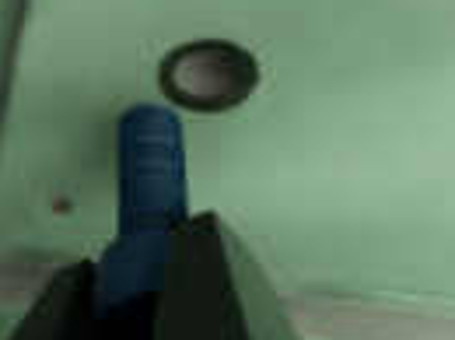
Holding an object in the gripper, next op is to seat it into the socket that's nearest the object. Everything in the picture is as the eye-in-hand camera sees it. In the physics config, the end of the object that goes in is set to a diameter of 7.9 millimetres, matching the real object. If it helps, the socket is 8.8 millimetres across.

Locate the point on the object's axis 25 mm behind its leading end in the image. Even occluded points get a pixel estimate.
(156, 302)

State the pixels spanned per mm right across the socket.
7.9

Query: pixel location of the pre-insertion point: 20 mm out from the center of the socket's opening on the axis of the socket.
(221, 199)

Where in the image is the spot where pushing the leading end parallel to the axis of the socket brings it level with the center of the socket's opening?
(147, 79)

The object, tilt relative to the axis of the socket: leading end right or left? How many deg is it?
0°

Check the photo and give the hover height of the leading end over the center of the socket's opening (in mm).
8.1 mm

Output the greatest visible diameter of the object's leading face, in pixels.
66 px

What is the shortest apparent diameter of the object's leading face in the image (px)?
44 px

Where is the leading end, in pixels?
(150, 125)

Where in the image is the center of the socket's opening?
(208, 76)

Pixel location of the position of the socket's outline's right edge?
(243, 74)

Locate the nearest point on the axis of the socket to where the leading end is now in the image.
(213, 122)

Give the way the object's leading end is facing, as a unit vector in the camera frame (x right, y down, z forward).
[-0.02, -0.69, 0.72]

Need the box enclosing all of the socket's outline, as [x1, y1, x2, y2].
[173, 50, 242, 101]
